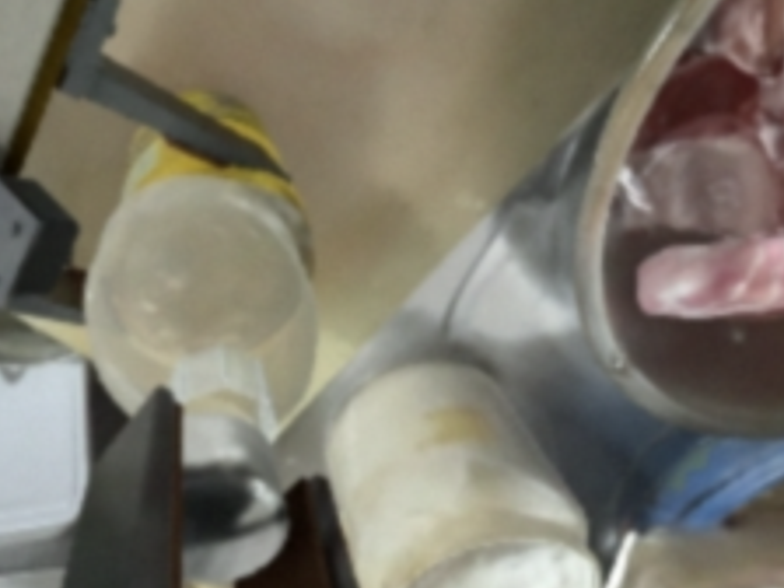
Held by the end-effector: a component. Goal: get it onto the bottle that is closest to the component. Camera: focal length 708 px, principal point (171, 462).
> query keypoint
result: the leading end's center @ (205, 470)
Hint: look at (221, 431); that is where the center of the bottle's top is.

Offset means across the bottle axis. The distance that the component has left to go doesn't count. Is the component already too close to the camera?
No

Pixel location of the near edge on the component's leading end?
(200, 412)

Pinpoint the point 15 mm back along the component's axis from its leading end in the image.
(209, 519)

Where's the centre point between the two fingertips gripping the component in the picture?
(209, 478)

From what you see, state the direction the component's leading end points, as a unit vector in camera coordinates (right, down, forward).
[-0.01, -0.62, 0.79]

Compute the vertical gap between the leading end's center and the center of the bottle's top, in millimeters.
6.4

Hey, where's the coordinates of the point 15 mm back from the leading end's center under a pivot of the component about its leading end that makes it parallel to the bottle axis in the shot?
(207, 519)

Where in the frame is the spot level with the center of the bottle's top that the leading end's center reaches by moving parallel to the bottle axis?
(204, 452)

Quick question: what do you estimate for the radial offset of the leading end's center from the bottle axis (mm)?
6.6
